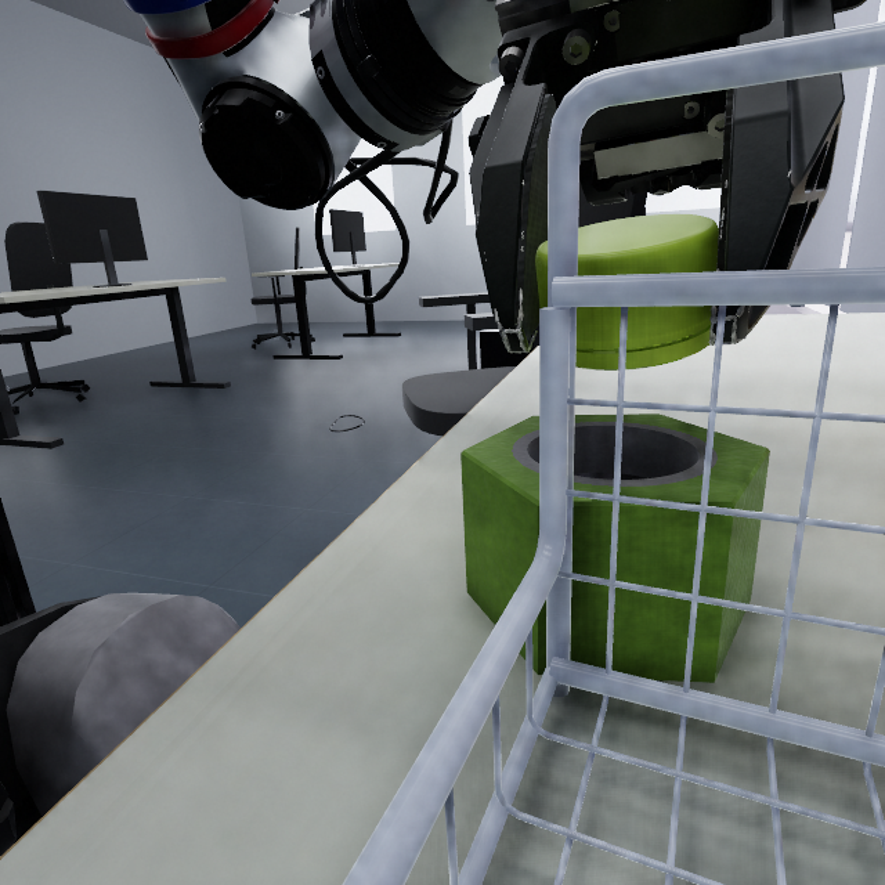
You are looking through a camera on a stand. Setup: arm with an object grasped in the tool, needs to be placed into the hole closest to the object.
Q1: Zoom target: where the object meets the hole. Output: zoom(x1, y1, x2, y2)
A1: zoom(420, 190, 770, 540)
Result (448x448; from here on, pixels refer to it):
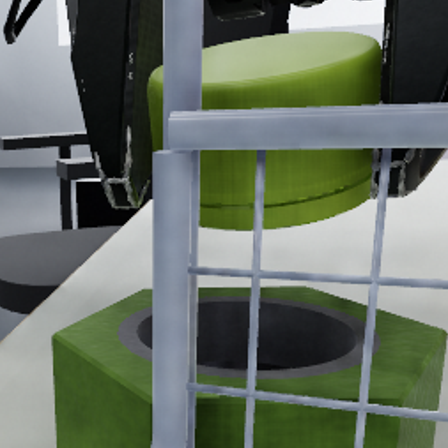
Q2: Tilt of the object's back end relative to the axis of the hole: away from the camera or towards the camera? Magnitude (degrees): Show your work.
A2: If it were straight, the object would be seen about 81° from end-on
It's seen about 70° from end-on
Its back end leans 81 - 70 = 11° towards the camera, so its lower end points away from the camera
Final answer: 11 deg towards
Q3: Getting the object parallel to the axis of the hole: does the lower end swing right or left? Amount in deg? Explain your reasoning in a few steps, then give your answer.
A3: Lower end at [265, 190]
10 mm back along its center line: [262, 119]
If it were straight, that would be at [269, 115]
The difference has a component of 6.9 px left
At about 7.84 px/mm, that's 6.9 / 7.84 = 0.9 mm
Its back end leans asin(0.9 / 10) = 5° that way, so its lower end points right
Final answer: 5 deg left
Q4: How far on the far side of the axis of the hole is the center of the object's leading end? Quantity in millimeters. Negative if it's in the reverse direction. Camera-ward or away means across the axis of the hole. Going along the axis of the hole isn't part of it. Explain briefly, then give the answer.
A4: Lower end at [265, 190], hole at [243, 331]
Gap along the axis ≈ 21.3 mm
Pushed straight in, it lands at [258, 334]
Its miss has a component of 2.6 px towards the camera
Scale that way ≈ 2.17 px/mm
Offset = 2.6 / 2.17 = 1.2 mm
Final answer: -1.2
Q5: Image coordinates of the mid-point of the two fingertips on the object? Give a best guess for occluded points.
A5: [241, 195]
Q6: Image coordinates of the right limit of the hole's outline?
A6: [356, 335]
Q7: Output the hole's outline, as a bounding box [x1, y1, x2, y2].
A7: [136, 301, 357, 370]
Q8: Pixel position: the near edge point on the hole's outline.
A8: [240, 369]
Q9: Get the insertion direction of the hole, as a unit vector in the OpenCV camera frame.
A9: [0.05, 0.95, 0.31]
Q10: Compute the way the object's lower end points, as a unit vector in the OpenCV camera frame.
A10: [0.19, 0.87, 0.46]
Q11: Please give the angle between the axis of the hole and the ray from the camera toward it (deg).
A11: 71
